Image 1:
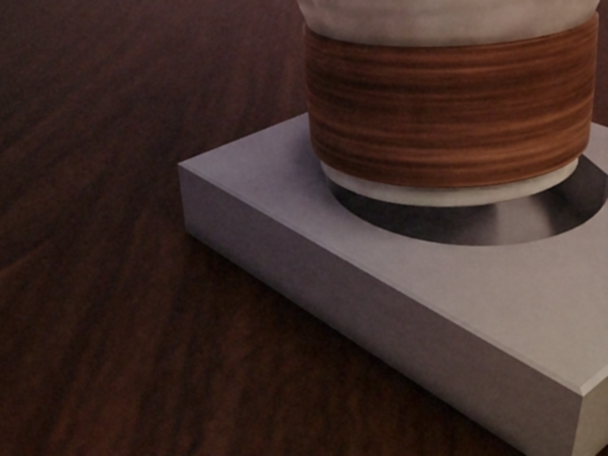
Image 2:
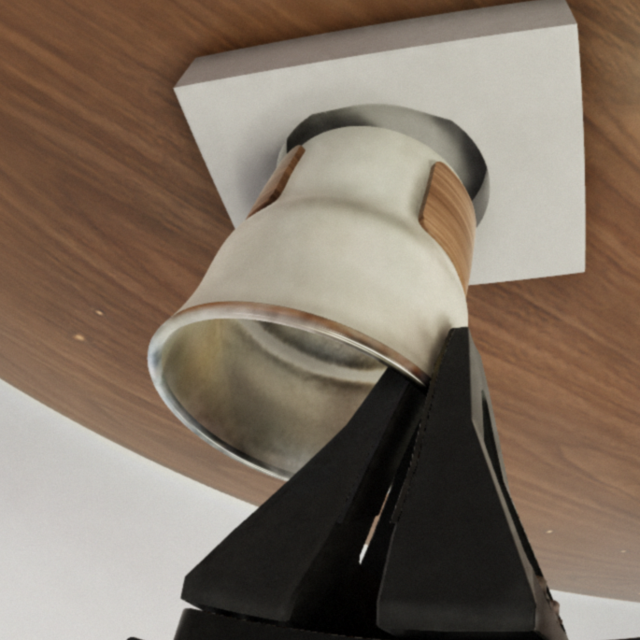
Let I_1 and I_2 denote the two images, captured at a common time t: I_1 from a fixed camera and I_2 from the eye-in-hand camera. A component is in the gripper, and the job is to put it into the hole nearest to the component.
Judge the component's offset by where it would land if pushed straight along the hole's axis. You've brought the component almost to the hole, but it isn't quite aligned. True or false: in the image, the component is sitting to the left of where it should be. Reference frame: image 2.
True

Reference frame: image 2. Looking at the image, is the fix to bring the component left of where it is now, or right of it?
The fix is to bring it right.

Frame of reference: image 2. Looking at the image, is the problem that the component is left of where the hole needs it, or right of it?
It's left of it.

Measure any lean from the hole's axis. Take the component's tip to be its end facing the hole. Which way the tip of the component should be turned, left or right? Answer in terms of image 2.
It should be turned to the left.

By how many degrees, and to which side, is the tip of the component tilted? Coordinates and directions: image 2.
7° to the right

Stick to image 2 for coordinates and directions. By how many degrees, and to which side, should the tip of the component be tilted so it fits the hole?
7° to the left

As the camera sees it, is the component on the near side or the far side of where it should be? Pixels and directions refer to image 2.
the far side
